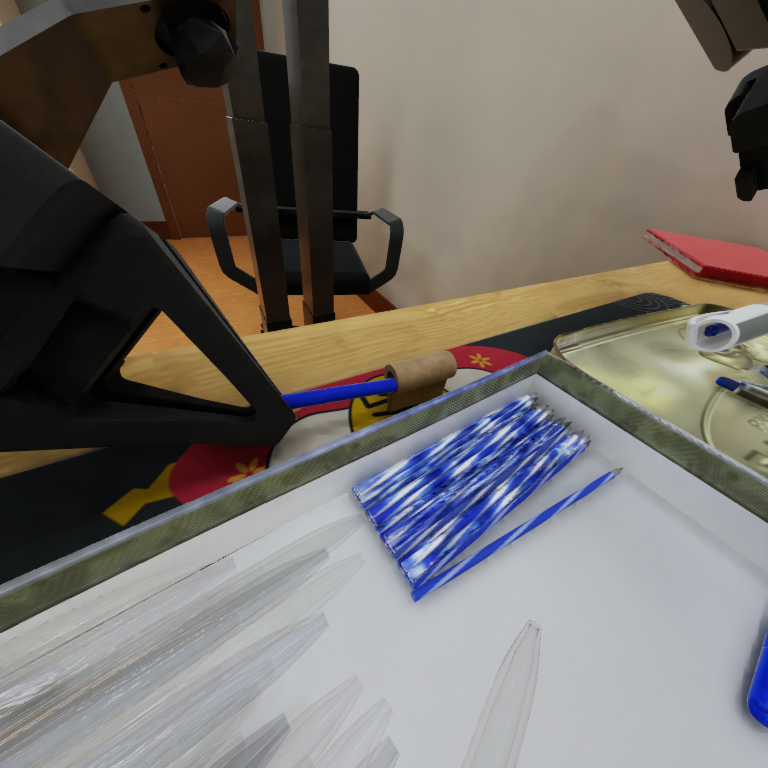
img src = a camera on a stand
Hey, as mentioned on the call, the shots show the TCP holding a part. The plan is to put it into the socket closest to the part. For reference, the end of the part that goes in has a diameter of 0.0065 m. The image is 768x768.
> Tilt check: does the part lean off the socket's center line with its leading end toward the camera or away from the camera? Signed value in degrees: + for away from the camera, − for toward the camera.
0.8

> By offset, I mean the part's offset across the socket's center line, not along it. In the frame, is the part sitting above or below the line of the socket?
Below

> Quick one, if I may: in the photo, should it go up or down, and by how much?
Up, 3 mm

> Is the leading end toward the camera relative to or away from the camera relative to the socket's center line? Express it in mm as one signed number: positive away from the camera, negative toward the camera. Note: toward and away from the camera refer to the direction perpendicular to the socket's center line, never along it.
-3

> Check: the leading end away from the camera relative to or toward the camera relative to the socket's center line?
toward

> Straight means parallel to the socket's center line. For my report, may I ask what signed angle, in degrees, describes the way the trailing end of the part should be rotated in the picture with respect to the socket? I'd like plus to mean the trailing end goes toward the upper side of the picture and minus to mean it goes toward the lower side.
-5.3°

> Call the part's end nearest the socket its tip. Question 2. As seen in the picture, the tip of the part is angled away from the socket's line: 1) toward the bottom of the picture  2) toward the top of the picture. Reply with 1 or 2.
1
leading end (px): [394, 384]
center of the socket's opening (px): [391, 379]
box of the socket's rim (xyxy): [387, 371, 395, 387]
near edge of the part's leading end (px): [397, 384]
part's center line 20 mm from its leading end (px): [355, 391]
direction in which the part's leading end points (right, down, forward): [0.90, -0.14, 0.42]
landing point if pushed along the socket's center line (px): [394, 384]
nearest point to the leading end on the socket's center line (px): [390, 379]
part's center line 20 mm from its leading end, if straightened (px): [355, 395]
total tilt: 5.4°
